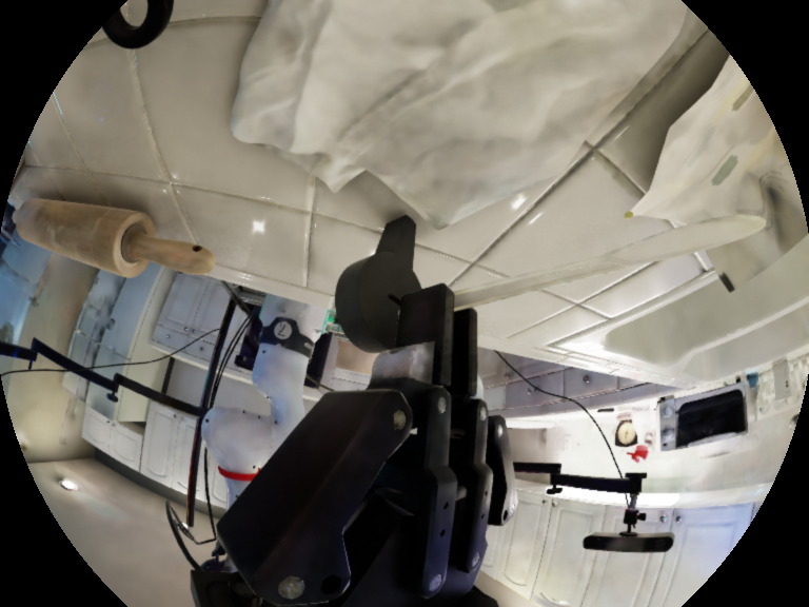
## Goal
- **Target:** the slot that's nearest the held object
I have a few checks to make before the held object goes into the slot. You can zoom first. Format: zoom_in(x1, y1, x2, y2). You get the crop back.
zoom_in(380, 250, 500, 370)
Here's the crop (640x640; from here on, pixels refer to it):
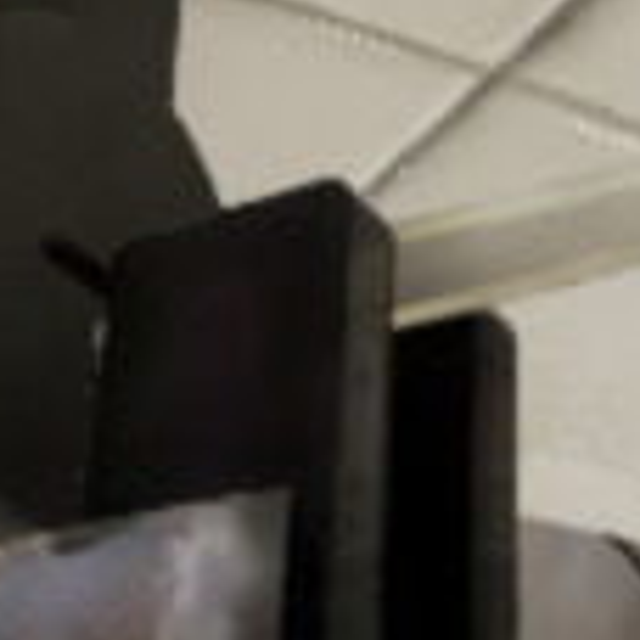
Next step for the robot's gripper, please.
Move the held object 6.9 mm up in the image and 2.6 mm farther from the camera. Then guide it straight in.
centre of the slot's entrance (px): (85, 269)
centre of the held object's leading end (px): (102, 347)
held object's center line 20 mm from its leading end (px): (295, 302)
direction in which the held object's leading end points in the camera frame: [-0.76, 0.20, 0.62]
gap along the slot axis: 2.2 mm
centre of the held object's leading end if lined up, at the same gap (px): (104, 265)
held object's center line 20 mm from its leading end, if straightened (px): (297, 308)
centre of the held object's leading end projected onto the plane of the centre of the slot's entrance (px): (84, 351)
